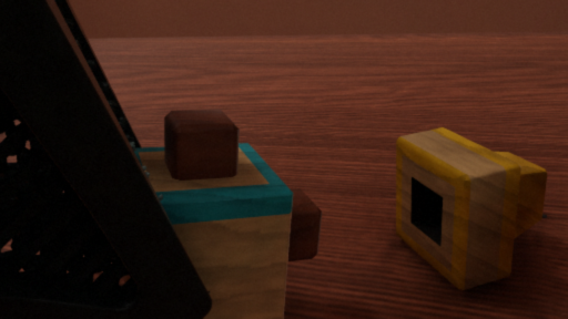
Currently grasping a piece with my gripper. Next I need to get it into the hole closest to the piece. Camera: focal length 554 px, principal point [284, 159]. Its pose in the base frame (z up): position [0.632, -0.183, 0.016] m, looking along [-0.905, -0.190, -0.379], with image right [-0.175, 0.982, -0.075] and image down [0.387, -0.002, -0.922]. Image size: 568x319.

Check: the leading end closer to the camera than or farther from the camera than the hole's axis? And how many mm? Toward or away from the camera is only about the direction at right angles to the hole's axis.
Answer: closer, 2.9 mm
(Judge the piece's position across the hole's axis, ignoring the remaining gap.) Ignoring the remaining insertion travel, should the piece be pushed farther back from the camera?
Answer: Yes.
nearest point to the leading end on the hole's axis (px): [312, 240]
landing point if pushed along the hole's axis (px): [426, 194]
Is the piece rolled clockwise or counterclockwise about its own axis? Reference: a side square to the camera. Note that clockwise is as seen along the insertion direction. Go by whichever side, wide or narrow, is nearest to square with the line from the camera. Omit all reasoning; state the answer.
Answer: clockwise
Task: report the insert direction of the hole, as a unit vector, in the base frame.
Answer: [-0.50, 0.87, 0.00]
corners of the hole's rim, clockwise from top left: [411, 176], [442, 197], [440, 247], [410, 222]
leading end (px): [311, 222]
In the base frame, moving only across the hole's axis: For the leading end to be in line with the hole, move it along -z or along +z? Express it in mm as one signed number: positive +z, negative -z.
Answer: -5.0
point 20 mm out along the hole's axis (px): [356, 228]
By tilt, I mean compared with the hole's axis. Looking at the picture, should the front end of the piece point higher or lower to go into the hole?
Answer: higher
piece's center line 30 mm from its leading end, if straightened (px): [187, 253]
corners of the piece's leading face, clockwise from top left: [303, 185], [325, 208], [320, 261], [299, 235]
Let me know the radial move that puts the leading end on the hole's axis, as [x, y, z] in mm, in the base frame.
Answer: [-0.3, -0.2, -5.0]
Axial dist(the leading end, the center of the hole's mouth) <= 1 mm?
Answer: no
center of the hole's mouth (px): [425, 210]
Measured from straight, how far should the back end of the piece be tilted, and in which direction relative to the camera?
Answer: 4°, away from the camera
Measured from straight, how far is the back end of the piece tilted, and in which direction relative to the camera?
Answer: 4°, toward the camera
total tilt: 9°
